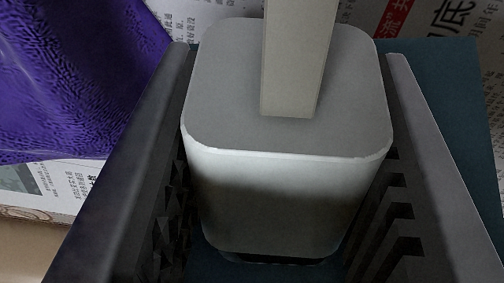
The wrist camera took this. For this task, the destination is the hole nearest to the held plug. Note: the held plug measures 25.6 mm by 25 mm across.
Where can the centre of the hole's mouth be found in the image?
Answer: (276, 199)

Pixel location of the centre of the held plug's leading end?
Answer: (273, 191)

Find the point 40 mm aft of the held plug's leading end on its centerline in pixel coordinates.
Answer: (295, 5)

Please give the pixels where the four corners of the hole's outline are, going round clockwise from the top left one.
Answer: (221, 140), (336, 141), (339, 267), (212, 261)

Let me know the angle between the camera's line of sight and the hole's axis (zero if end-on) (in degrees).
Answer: 9°

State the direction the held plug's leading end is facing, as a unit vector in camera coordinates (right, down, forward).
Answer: [-0.01, 0.61, 0.79]

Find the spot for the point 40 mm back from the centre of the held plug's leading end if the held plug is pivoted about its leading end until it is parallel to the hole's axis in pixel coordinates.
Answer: (245, 114)

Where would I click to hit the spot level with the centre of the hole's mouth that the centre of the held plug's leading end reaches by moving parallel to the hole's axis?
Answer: (276, 199)

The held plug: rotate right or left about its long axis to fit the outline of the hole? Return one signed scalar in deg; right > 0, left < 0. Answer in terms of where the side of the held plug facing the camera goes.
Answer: 1

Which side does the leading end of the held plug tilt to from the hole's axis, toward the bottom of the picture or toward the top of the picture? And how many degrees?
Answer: Down, 20°

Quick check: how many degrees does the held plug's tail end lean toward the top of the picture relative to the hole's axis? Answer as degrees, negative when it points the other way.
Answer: 20

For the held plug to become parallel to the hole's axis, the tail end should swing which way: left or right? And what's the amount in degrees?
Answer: Left, 7°

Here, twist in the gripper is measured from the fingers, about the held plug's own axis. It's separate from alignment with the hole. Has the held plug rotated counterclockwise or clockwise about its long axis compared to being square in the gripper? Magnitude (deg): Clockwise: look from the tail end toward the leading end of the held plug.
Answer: 0°

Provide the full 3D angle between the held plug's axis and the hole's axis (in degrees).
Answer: 21°
